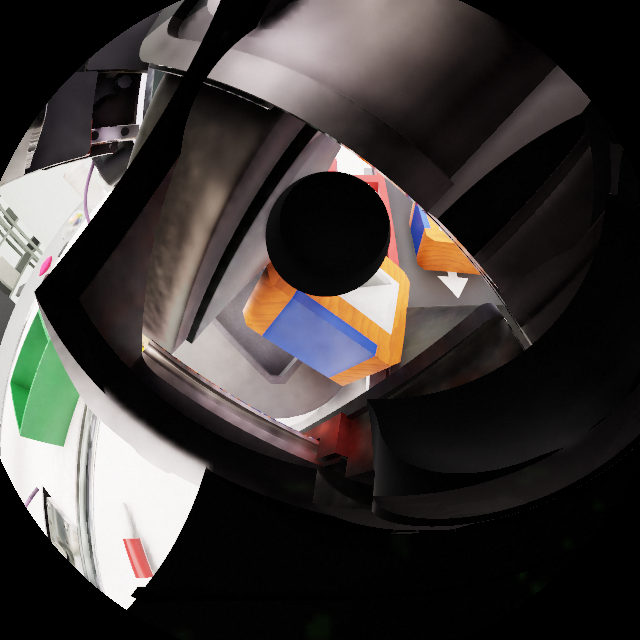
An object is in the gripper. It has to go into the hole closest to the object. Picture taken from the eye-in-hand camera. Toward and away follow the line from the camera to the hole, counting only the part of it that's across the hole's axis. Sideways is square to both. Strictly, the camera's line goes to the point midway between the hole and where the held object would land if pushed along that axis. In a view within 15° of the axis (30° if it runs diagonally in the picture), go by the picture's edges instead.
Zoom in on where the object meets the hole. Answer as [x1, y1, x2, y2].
[150, 190, 410, 450]
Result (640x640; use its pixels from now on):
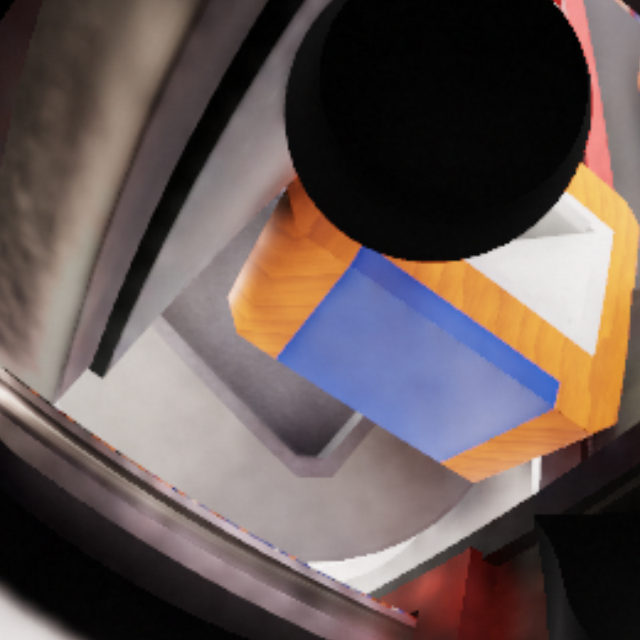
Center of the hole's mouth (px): (298, 288)
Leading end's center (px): (416, 295)
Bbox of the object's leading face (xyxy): [213, 135, 552, 494]
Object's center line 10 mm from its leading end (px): (441, 271)
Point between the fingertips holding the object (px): (514, 184)
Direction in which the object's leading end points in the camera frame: [-0.50, 0.43, 0.75]
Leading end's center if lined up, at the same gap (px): (342, 230)
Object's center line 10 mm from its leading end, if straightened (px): (442, 270)
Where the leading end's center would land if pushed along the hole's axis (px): (363, 344)

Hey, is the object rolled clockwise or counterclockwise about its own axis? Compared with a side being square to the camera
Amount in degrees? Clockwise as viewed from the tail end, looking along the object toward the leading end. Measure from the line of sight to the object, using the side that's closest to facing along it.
Counterclockwise, 16.0 degrees

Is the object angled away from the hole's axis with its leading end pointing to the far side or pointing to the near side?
Far side

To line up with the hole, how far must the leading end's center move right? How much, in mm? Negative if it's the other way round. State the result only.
-20.5

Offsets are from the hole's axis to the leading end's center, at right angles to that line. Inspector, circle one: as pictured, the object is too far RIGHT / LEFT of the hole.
Right

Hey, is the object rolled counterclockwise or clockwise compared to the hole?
Counterclockwise

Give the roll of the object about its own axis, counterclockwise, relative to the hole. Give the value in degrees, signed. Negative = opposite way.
+13.9
